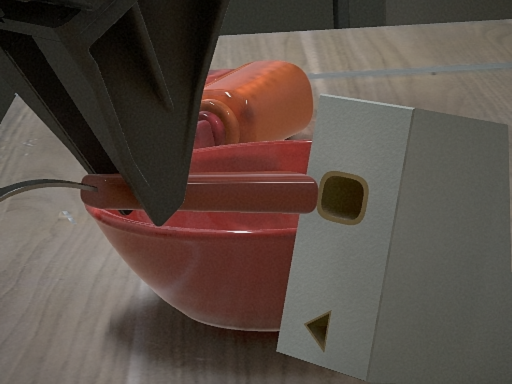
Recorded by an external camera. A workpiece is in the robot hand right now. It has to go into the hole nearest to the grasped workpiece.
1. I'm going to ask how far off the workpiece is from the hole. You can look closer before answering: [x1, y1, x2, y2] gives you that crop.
[110, 30, 390, 310]
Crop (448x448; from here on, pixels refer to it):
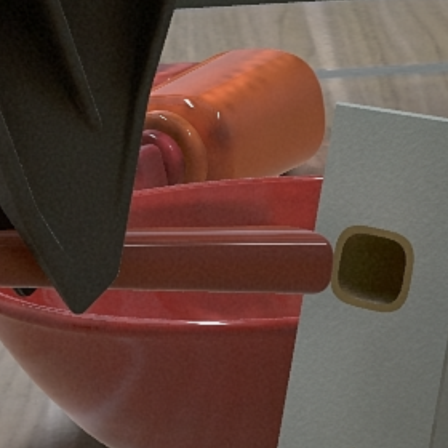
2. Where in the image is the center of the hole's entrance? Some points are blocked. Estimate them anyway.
(371, 268)
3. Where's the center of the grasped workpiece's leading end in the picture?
(310, 260)
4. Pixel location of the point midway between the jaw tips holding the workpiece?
(68, 285)
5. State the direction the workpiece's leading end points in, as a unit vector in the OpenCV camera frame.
[0.78, -0.01, 0.63]
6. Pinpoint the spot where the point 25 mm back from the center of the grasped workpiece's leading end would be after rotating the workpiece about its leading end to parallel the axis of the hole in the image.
(219, 248)
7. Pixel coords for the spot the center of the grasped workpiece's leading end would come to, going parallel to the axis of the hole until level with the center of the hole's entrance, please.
(366, 267)
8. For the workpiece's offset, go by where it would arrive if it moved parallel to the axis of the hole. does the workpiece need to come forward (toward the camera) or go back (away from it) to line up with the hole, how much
forward, 2 mm
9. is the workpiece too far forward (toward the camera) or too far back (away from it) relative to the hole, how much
too far back, 2 mm
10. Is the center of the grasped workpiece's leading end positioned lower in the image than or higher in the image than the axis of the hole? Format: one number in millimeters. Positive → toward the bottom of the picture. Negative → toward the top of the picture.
0
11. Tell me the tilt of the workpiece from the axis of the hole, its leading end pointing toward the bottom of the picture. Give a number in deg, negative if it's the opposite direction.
-6
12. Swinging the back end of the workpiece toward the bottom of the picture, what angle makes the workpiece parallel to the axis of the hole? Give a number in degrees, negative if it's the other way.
-6
